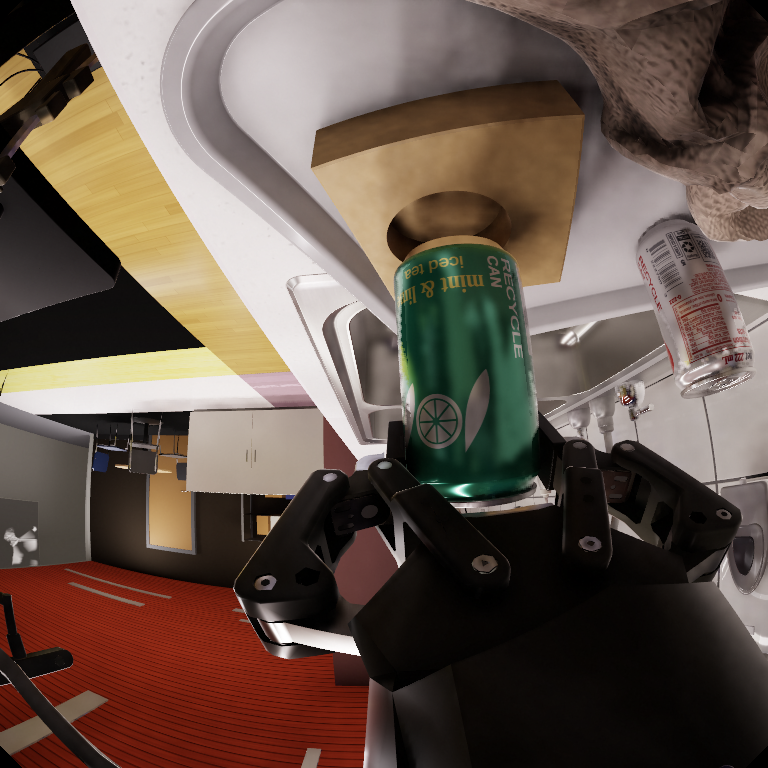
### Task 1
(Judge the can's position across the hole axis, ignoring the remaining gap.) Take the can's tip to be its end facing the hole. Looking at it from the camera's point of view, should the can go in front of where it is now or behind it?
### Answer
front

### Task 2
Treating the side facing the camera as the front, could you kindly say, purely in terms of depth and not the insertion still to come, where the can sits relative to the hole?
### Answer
Behind it

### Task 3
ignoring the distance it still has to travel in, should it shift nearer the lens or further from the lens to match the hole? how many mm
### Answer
nearer the lens, 2.9 mm

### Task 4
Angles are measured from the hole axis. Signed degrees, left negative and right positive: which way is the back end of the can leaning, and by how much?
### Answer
-2°

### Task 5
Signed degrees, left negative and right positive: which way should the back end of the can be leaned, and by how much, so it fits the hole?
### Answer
+2°

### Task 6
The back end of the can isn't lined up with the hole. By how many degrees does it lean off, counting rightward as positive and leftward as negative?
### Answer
-2°

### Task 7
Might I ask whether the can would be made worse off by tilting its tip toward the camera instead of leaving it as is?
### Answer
Yes

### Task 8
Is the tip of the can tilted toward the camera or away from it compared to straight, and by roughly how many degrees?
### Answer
Toward the camera, 11°
